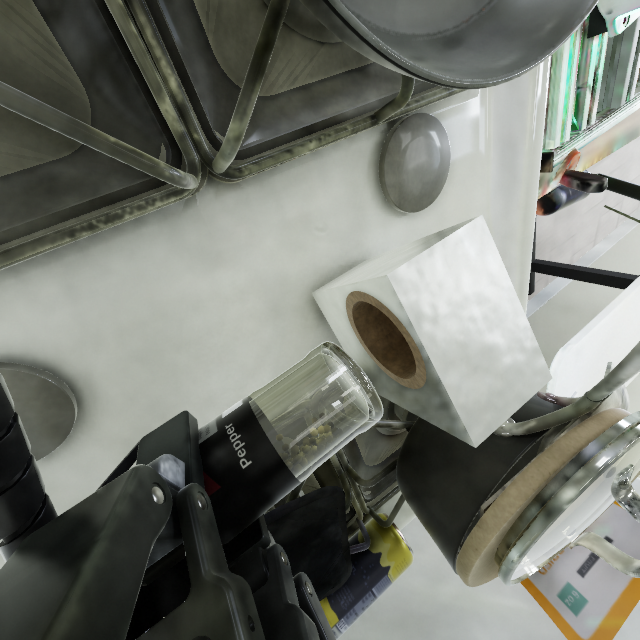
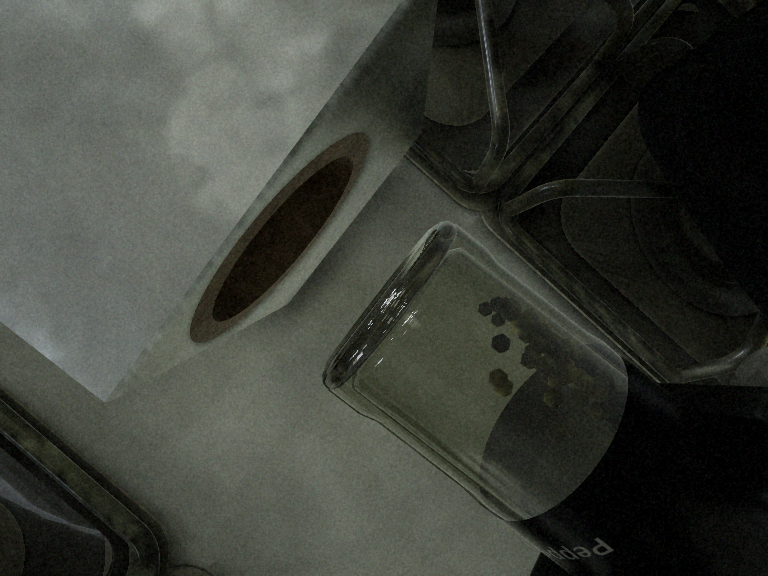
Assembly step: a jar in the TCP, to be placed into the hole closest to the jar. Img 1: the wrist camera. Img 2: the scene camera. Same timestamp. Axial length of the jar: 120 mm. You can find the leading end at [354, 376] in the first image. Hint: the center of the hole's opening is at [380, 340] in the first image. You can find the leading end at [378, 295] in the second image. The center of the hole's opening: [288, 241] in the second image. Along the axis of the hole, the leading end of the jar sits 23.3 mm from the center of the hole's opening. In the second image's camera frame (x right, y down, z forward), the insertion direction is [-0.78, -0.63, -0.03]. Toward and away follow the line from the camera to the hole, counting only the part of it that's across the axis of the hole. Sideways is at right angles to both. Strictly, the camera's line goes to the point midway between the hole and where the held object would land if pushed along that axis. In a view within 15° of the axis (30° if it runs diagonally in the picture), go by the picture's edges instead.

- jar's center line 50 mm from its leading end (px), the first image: [263, 444]
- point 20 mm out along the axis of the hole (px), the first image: [349, 362]
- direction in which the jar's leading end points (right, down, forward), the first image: [0.81, -0.54, 0.24]
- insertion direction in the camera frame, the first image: [0.82, -0.52, 0.24]
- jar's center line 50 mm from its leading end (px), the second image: [563, 438]
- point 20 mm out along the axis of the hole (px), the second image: [357, 296]
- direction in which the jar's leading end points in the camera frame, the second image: [-0.79, -0.61, -0.02]
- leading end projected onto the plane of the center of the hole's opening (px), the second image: [291, 225]
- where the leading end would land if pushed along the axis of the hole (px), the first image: [392, 349]
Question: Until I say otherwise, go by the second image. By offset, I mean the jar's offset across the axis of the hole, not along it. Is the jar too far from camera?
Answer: No
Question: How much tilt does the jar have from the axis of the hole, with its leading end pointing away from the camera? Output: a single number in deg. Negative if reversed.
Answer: 0
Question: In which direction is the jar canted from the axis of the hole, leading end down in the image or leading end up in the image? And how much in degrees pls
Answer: down, 1°
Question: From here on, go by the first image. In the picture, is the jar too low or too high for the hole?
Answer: It's too low in the picture.
